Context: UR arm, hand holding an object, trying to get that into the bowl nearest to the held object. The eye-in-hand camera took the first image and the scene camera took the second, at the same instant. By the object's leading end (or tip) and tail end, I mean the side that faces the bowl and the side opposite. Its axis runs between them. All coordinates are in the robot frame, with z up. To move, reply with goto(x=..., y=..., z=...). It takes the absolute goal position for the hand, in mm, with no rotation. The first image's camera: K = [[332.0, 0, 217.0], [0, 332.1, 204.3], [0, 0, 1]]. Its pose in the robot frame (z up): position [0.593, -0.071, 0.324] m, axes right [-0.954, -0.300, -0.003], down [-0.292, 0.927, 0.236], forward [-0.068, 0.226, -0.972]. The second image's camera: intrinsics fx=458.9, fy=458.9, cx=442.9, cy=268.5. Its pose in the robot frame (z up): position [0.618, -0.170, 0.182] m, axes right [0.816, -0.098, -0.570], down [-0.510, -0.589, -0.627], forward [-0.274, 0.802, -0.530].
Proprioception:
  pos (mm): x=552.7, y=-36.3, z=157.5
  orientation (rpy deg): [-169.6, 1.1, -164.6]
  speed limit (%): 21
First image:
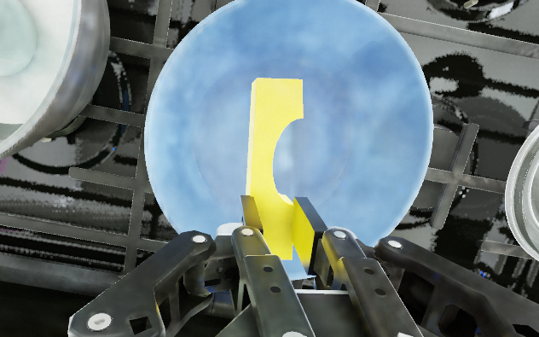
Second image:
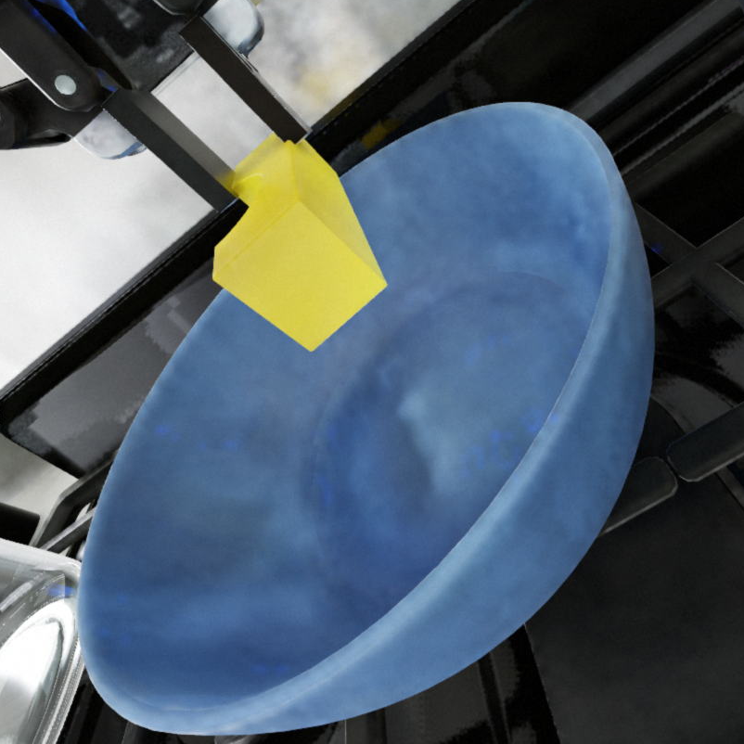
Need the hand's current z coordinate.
157.5 mm
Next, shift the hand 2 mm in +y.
goto(x=552.7, y=-34.3, z=157.5)
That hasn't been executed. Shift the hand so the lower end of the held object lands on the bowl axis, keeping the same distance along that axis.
goto(x=543.9, y=-49.9, z=157.5)
